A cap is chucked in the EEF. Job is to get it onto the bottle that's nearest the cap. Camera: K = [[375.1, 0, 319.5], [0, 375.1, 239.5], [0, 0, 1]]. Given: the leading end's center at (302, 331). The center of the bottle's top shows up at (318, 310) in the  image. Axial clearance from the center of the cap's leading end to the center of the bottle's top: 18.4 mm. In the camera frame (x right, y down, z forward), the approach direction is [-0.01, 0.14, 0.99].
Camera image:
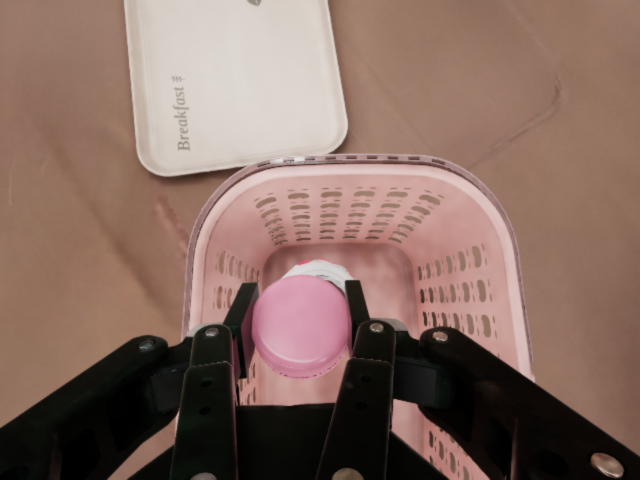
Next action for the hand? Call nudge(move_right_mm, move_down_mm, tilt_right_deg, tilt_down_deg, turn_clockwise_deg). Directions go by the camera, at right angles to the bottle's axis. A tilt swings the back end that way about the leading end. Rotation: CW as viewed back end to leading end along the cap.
nudge(6.9, -7.7, 2, 25, 0)
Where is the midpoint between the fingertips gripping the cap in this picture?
(302, 300)
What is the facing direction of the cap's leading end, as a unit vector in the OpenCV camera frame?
[0.02, 0.54, 0.84]
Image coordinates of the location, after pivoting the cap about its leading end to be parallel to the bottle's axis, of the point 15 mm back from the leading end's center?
(301, 335)
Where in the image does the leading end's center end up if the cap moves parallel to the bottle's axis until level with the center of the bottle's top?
(304, 327)
